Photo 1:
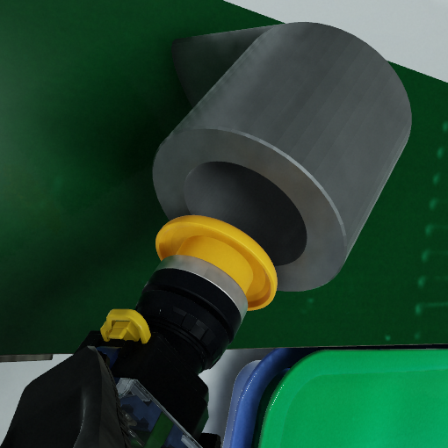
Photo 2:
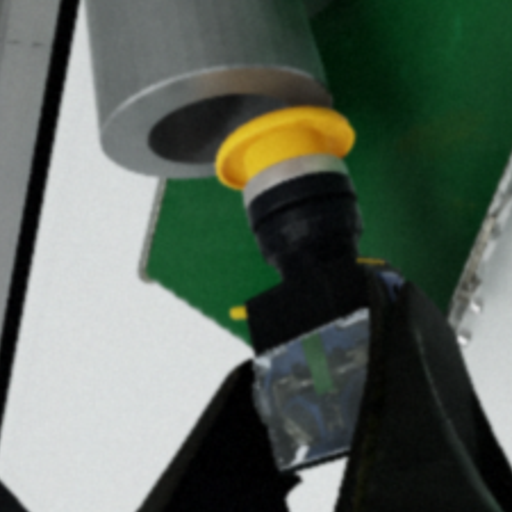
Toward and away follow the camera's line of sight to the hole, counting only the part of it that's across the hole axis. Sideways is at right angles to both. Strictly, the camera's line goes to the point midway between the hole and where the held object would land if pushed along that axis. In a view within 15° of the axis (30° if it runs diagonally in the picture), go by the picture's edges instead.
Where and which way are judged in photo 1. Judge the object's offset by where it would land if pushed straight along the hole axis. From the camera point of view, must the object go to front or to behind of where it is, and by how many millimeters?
To front, 15.3 mm

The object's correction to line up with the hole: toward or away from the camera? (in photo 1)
Toward

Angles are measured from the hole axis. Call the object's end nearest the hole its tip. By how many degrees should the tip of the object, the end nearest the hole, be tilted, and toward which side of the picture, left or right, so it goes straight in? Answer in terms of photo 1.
5° to the right

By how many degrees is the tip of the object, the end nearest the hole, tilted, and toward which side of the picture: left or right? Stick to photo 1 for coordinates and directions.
5° to the left
